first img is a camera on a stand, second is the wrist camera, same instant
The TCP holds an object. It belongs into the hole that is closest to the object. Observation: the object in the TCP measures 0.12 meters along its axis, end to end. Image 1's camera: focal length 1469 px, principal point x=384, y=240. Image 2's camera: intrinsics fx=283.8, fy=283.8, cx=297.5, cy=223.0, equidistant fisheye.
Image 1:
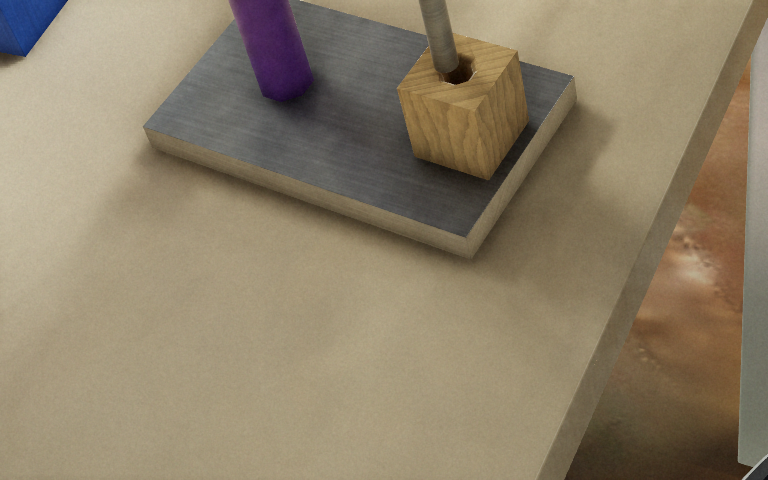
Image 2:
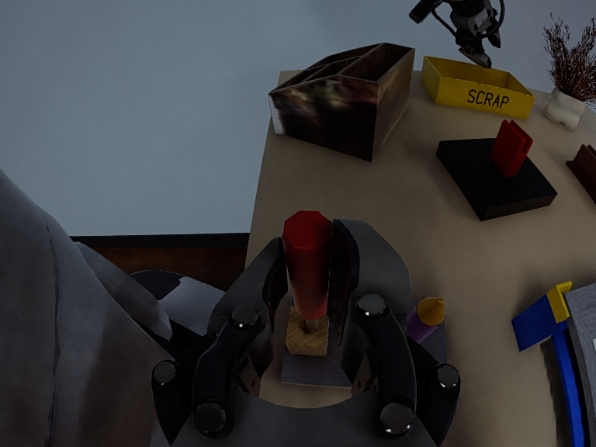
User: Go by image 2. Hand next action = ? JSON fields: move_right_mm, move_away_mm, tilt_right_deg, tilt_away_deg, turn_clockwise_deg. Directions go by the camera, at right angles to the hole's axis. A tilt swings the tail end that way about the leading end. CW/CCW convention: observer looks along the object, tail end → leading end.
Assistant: {"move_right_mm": -3.5, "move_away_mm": 0.0, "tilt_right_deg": -1, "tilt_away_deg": 2, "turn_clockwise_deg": 0}
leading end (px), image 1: x=446, y=65
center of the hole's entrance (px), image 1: x=457, y=69
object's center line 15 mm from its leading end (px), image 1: x=439, y=31
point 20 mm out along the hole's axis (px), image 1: x=447, y=24
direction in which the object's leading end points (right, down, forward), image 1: [0.19, 0.64, 0.74]
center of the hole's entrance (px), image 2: x=307, y=326
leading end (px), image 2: x=312, y=324
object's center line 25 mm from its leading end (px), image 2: x=311, y=314
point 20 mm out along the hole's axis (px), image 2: x=306, y=317
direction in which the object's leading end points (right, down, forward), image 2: [0.06, 0.60, 0.80]
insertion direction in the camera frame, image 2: [0.08, 0.62, 0.78]
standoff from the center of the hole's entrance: 1.3 mm
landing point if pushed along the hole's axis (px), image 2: x=312, y=325
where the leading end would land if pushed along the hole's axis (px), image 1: x=447, y=68

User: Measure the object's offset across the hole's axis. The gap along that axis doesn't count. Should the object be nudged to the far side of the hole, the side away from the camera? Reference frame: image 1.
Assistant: No

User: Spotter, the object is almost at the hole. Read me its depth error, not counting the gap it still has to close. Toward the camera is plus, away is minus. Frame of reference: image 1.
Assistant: -1.5 mm
